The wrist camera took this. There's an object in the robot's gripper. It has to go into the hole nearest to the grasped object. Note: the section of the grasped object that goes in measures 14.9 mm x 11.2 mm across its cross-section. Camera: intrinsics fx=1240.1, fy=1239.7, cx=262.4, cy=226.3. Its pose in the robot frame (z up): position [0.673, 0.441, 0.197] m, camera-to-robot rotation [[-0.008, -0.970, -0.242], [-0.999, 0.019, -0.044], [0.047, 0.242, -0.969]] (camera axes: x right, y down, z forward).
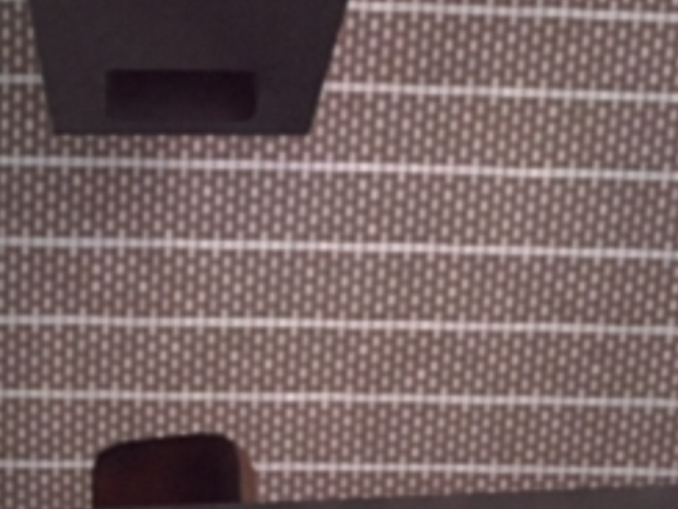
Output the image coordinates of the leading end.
(174, 442)

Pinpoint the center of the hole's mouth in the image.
(181, 96)

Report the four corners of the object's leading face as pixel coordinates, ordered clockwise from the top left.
(91, 439), (230, 427), (252, 444), (123, 455)

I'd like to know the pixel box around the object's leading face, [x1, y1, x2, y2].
[91, 427, 252, 455]

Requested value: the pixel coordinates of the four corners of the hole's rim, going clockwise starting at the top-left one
(99, 69), (264, 70), (254, 122), (104, 121)

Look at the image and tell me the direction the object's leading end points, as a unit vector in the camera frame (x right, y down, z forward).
[-0.05, -0.94, 0.34]

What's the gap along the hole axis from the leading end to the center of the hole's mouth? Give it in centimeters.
3.42 cm

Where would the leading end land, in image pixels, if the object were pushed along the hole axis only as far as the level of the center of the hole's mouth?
(171, 129)

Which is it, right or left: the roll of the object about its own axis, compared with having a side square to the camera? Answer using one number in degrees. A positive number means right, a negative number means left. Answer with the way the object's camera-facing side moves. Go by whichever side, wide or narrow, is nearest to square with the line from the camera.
-15

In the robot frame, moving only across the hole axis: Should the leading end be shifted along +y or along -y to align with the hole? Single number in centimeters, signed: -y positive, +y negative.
0.13

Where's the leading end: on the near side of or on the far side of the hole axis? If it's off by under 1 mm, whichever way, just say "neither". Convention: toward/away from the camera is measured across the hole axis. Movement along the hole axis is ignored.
far side

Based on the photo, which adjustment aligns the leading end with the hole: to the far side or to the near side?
near side

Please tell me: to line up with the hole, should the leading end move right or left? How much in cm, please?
0.10 cm right

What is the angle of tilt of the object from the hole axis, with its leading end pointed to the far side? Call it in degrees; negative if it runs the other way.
1

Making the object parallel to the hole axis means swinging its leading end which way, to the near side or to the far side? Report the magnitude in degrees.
1° to the near side

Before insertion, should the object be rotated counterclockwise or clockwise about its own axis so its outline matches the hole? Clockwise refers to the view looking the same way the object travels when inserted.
clockwise

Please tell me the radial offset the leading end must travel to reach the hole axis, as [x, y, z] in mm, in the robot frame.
[4.5, -1.3, 6.9]

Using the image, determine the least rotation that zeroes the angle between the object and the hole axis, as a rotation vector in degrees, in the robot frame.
[0, -1, -1]
